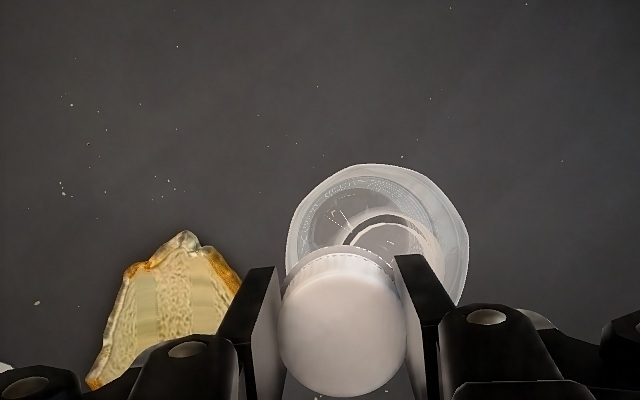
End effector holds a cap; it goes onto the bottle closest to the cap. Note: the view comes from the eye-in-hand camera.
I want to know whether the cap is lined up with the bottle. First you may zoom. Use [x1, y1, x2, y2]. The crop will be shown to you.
[180, 110, 470, 400]
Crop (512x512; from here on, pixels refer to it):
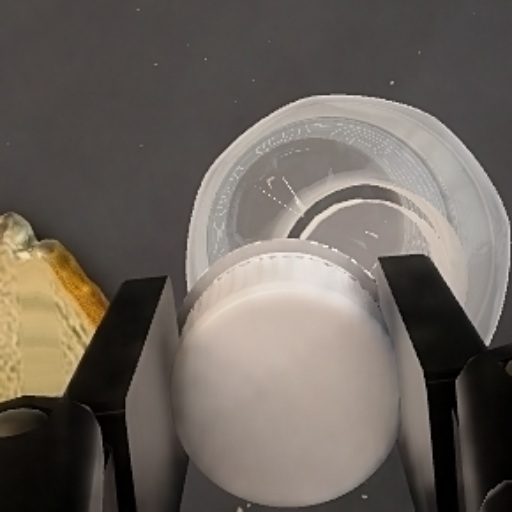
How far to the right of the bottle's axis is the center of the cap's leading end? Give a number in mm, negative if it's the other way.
-13
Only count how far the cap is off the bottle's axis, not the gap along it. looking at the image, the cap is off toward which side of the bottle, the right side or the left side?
the left side
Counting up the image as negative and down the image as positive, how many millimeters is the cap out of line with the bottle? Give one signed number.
+6 mm
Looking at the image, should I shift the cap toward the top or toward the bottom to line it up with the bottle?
Shift it toward the top of the image.
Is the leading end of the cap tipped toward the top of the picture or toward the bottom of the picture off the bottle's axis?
Up
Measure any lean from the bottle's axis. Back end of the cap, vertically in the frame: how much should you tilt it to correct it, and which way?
11°, up
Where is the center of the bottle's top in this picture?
[372, 278]
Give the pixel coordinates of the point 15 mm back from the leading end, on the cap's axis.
[287, 395]
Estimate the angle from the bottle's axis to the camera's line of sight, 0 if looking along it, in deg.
8°
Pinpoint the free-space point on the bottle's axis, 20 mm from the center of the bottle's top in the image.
[389, 293]
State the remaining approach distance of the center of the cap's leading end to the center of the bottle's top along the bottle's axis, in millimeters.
Hard to tell when looking along the axis: about 12 to 27 mm. A side view would settle it.
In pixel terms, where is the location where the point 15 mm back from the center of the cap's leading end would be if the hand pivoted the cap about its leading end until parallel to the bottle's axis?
[288, 369]
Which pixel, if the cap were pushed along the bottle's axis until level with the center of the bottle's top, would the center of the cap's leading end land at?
[283, 324]
